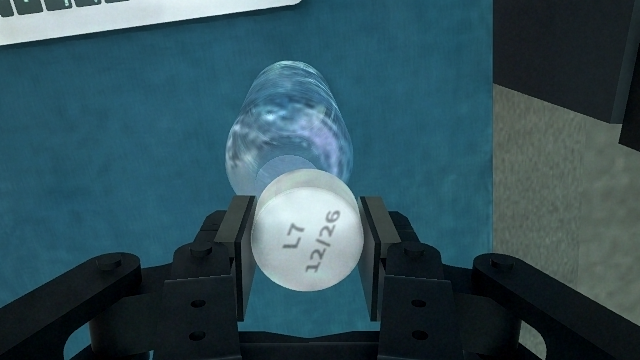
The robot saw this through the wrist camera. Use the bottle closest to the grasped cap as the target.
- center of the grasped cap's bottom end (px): (307, 218)
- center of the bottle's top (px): (289, 188)
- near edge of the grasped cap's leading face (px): (305, 168)
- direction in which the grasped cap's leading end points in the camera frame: [-0.04, -0.30, 0.95]
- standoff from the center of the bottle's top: 0.035 m
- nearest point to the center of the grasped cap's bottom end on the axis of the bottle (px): (289, 226)
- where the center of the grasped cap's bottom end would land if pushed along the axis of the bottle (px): (303, 181)
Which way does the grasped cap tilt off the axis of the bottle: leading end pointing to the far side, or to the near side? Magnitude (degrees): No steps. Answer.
1° to the far side
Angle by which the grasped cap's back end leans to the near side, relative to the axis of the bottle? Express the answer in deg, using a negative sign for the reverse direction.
1
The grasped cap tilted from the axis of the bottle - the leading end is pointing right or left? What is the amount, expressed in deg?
1° right
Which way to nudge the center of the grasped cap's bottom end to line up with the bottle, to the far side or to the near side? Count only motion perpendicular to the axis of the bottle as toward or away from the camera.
far side
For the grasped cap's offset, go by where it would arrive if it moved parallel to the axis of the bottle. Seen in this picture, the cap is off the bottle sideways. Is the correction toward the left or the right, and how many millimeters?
Toward the left, 6 mm
